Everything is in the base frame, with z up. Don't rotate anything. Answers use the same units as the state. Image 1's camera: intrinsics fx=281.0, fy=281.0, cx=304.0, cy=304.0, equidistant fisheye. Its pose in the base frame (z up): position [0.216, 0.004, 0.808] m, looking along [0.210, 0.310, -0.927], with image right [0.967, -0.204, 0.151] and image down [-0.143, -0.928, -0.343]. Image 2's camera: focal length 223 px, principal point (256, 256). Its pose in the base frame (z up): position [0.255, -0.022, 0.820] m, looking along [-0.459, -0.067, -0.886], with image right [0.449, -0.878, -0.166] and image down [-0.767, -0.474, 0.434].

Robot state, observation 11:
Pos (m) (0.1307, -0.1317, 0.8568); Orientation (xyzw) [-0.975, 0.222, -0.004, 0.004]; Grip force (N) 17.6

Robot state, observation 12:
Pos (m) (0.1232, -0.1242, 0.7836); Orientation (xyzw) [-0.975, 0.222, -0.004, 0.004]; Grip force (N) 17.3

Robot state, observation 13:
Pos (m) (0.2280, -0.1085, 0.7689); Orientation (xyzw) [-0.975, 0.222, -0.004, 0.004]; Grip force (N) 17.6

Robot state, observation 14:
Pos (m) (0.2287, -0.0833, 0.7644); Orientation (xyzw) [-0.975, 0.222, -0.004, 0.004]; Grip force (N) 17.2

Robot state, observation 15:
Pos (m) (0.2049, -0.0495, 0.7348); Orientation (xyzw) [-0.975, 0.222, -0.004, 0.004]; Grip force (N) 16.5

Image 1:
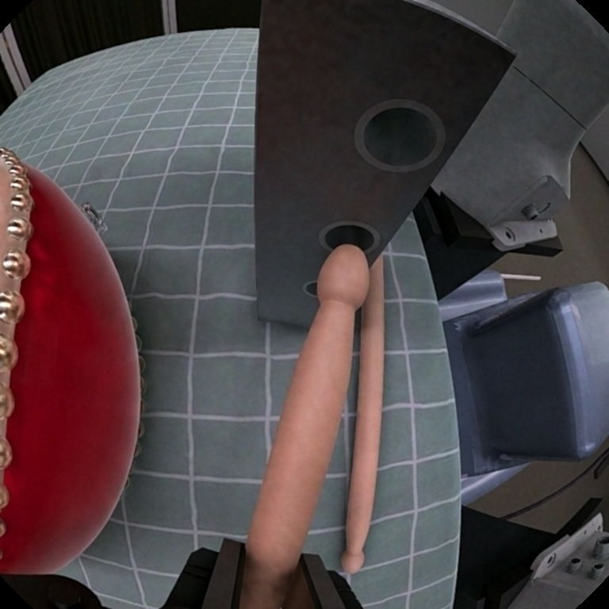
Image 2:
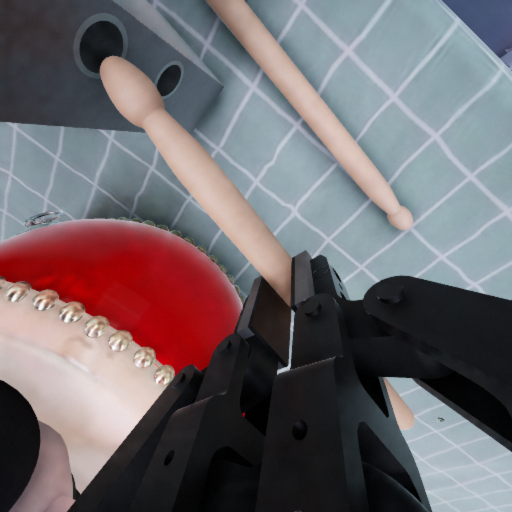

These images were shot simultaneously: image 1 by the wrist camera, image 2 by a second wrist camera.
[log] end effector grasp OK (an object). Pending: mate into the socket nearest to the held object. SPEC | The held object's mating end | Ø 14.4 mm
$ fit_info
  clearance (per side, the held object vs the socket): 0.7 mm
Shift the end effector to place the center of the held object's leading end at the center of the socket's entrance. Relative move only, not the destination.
(0.0024, 0.0053, -0.0043)
